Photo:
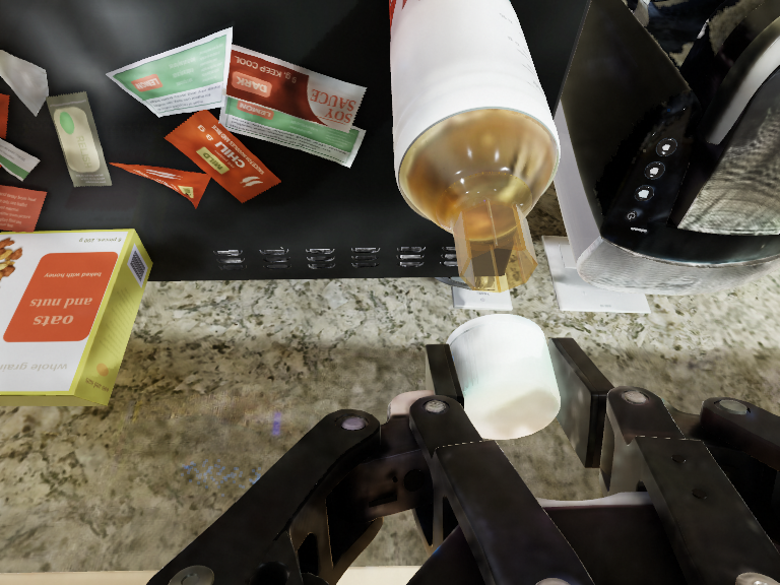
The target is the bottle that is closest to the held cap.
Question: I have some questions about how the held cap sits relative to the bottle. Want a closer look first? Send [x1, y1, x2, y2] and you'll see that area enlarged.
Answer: [390, 210, 680, 500]
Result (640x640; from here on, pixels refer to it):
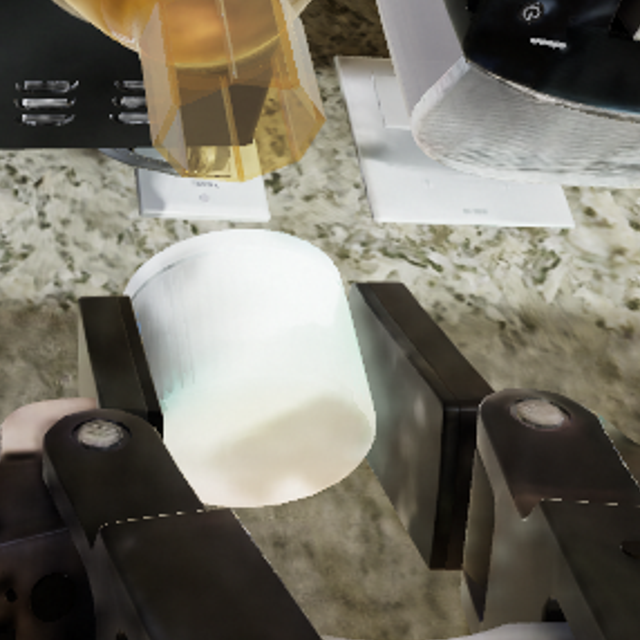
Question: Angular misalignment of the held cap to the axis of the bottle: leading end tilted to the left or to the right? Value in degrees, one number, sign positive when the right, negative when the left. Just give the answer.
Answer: 1
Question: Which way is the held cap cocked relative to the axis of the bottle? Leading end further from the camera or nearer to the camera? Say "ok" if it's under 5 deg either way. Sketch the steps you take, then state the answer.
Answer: Leading end at (230, 302)
20 mm back along its center line: (247, 418)
If it were straight, that would be at (252, 431)
The difference has a component of 11.7 px nearer to the camera
At about 3.15 px/mm, that's 11.7 / 3.15 = 3.7 mm
Its back end leans asin(3.7 / 20) = 11° that way, so its leading end points further from the camera
=> further
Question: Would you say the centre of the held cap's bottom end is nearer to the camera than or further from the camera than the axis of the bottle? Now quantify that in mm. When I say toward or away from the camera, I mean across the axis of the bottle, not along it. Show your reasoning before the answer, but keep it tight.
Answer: Leading end at (230, 302), bottle at (238, 133)
Gap along the axis ≈ 28.4 mm
Pushed straight on, it lands at (203, 147)
Its miss has a component of 7.4 px further from the camera
Scale that way ≈ 3.85 px/mm
Offset = 7.4 / 3.85 = 1.9 mm
=> further, 1.9 mm
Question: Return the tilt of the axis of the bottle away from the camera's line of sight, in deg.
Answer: 53 deg
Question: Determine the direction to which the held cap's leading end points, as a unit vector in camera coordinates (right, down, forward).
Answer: [0.03, -0.69, 0.73]
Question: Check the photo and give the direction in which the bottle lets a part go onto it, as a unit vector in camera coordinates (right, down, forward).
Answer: [-0.04, -0.80, 0.60]
